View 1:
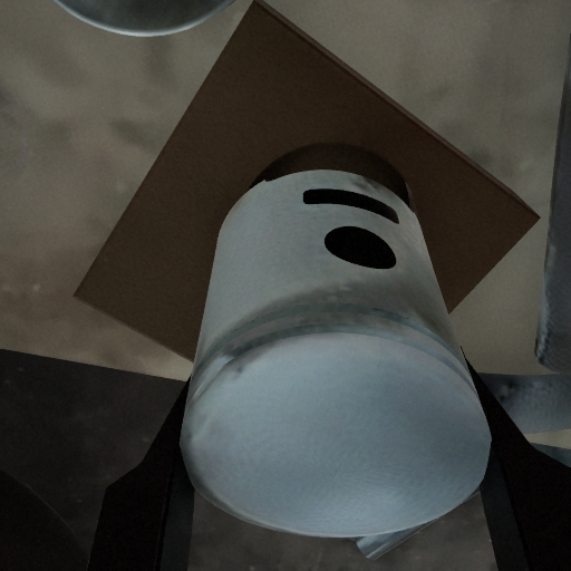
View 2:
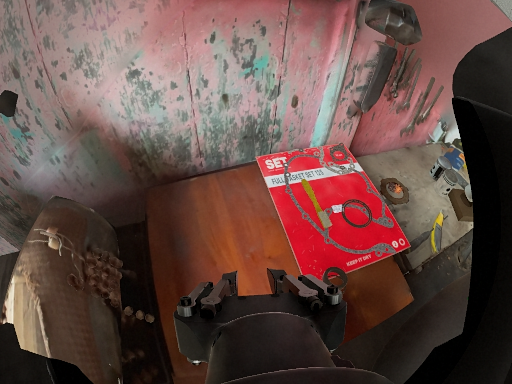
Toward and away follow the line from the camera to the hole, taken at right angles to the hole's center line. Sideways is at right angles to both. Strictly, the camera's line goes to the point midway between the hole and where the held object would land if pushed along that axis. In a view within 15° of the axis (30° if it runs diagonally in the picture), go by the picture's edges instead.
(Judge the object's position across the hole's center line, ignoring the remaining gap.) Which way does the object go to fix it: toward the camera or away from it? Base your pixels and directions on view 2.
Away from the camera, 4.2 mm.
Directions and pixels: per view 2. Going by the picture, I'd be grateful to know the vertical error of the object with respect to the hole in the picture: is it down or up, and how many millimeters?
Up, 3.3 mm
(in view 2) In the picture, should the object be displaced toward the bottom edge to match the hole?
Yes
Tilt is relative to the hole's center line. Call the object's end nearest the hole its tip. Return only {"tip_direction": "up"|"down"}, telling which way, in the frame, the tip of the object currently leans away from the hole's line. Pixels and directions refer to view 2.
{"tip_direction": "up"}
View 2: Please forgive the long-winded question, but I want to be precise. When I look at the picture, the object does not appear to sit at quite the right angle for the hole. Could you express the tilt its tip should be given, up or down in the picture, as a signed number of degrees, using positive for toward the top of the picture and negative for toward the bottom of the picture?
-10°
